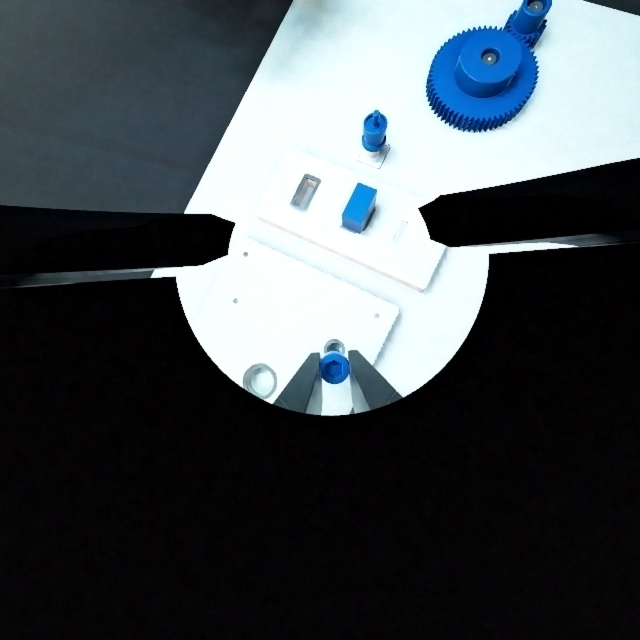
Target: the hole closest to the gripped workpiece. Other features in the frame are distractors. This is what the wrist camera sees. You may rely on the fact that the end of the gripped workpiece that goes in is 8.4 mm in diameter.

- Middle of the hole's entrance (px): [334, 349]
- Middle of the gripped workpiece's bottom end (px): [334, 357]
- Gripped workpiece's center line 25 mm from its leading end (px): [334, 366]
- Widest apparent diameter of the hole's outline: 15 px
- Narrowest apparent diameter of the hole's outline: 15 px
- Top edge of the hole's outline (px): [334, 342]
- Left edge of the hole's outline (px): [327, 349]
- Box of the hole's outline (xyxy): [327, 342, 342, 357]
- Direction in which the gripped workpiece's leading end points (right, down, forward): [0.05, -0.02, 1.00]
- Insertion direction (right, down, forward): [0.11, 0.09, 0.99]
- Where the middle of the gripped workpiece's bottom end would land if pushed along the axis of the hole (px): [337, 355]
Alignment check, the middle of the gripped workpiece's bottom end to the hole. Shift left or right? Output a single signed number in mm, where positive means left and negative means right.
1.6
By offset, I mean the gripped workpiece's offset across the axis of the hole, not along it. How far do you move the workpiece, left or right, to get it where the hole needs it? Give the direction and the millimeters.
1.6 mm left
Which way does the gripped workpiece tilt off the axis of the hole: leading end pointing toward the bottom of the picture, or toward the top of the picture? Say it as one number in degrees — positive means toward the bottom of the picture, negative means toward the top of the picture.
-7
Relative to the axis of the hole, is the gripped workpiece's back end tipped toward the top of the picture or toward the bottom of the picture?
Down
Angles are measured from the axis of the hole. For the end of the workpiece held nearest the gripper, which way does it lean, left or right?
right
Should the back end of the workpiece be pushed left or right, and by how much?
Left, 3°
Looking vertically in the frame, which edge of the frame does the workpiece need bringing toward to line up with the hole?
The top edge
